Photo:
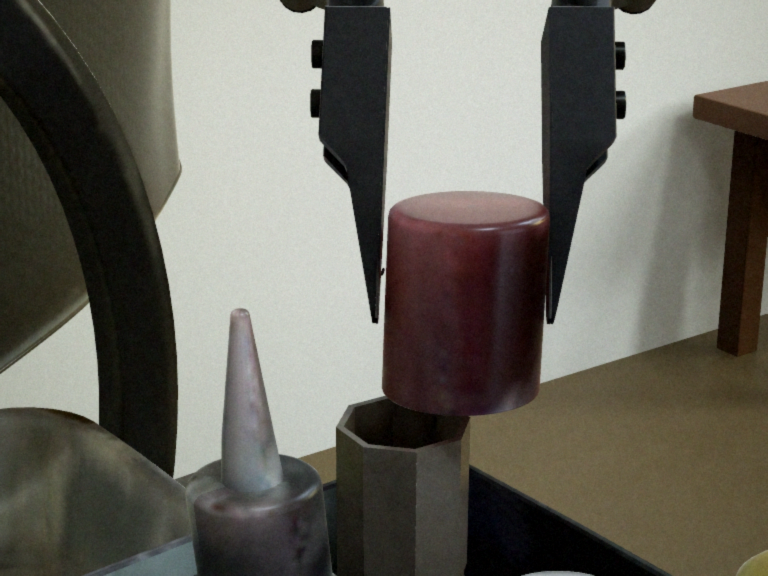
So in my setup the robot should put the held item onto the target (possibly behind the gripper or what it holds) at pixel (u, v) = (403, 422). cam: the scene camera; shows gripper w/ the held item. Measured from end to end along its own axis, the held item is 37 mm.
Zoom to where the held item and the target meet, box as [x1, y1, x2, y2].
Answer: [260, 116, 720, 576]
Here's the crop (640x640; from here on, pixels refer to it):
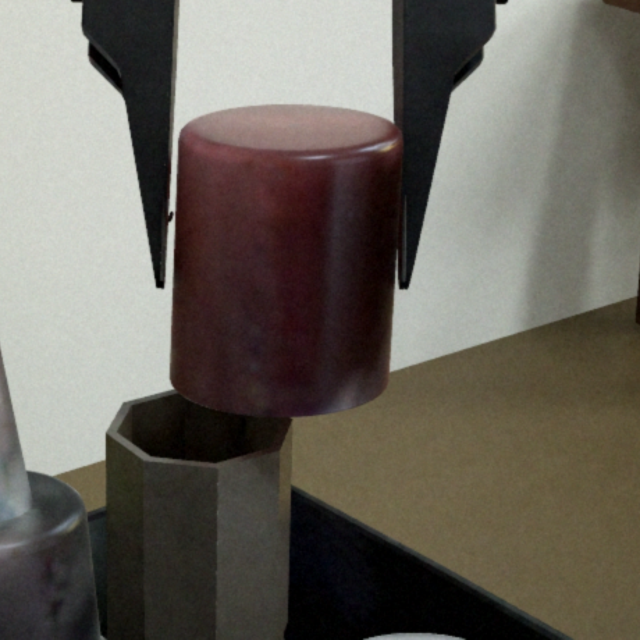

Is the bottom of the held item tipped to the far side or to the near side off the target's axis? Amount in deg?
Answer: near side, 5 degrees

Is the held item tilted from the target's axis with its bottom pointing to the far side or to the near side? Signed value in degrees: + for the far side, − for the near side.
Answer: -5

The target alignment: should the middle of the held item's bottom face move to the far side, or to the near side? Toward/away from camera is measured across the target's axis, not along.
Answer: near side

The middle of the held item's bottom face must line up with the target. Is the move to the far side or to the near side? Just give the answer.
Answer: near side
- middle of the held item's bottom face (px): (279, 380)
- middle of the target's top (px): (199, 426)
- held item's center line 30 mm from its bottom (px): (283, 173)
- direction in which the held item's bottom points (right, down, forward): [-0.01, 0.96, 0.27]
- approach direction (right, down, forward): [0.00, 0.93, 0.36]
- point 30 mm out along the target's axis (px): (201, 226)
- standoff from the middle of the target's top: 0.60 cm
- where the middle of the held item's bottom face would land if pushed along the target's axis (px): (278, 419)
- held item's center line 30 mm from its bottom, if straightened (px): (283, 179)
